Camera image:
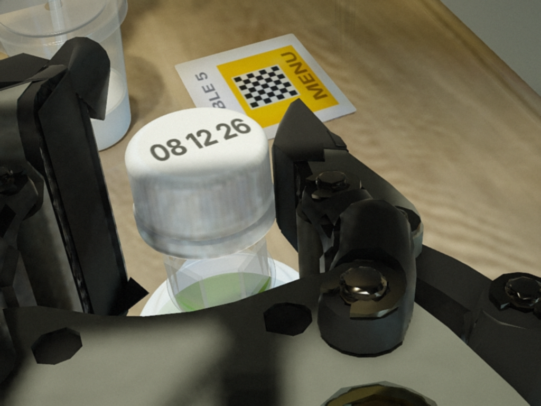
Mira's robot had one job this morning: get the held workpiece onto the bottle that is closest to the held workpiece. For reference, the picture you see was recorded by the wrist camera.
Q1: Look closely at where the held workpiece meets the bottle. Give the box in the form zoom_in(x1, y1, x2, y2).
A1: zoom_in(90, 110, 320, 340)
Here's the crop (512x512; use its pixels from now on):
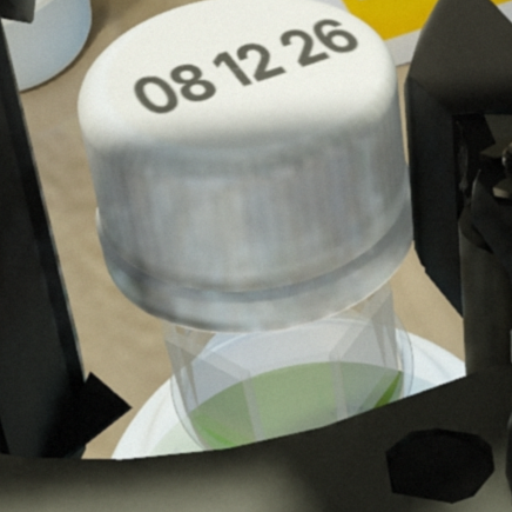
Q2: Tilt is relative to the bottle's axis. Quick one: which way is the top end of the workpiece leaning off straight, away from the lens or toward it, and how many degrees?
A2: Away from the lens, 11.3°
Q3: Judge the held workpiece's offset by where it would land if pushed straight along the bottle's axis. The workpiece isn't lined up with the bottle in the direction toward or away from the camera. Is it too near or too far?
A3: Too near
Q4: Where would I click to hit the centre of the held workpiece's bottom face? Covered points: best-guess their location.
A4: (262, 237)
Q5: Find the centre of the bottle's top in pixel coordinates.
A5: (271, 277)
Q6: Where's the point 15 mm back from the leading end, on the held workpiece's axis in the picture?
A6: (243, 119)
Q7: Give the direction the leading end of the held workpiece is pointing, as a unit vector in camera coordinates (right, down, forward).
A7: [0.06, 0.77, 0.63]
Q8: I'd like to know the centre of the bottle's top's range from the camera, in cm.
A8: 15.6 cm
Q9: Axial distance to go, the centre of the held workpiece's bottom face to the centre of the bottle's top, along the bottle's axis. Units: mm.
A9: 9.1 mm
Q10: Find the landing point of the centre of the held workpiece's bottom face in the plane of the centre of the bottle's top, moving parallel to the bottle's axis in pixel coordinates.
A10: (272, 289)
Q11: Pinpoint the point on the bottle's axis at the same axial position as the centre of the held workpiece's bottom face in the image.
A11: (261, 224)
